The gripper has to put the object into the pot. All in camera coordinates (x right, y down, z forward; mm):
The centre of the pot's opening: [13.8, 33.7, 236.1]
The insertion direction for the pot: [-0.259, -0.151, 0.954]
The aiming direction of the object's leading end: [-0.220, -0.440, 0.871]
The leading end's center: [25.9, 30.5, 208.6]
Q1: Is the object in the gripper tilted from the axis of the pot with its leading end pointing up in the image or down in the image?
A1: up

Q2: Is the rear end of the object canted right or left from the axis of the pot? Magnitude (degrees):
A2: left, 2°

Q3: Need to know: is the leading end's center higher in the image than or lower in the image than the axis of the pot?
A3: higher

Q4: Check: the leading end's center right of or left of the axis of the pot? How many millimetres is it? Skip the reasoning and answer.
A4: right, 4.8 mm
